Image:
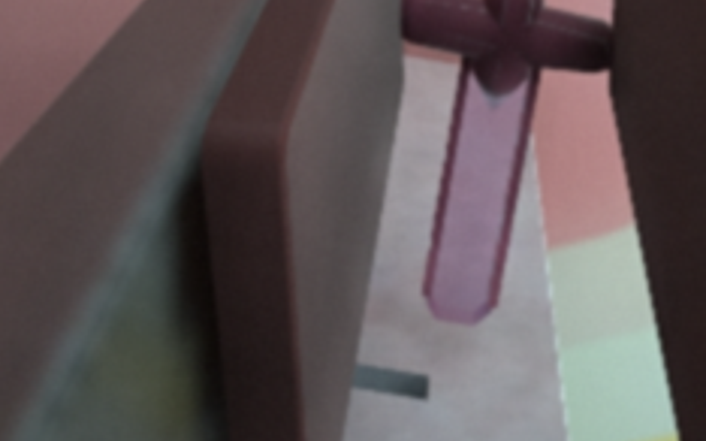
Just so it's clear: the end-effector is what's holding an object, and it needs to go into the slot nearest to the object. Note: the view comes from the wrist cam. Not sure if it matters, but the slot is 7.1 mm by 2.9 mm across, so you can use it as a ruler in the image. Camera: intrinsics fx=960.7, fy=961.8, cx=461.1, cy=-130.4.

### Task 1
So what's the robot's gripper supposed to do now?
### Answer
Shift the object 4.7 mm to the left and 3.8 mm toward the viewer. Then slide it straight in.
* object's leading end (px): (455, 315)
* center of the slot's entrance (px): (386, 380)
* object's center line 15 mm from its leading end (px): (484, 152)
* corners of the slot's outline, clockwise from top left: (345, 361), (429, 375), (427, 400), (340, 385)
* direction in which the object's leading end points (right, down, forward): [-0.16, 0.97, 0.16]
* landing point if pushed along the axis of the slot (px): (446, 362)
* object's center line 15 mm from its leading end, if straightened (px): (486, 152)
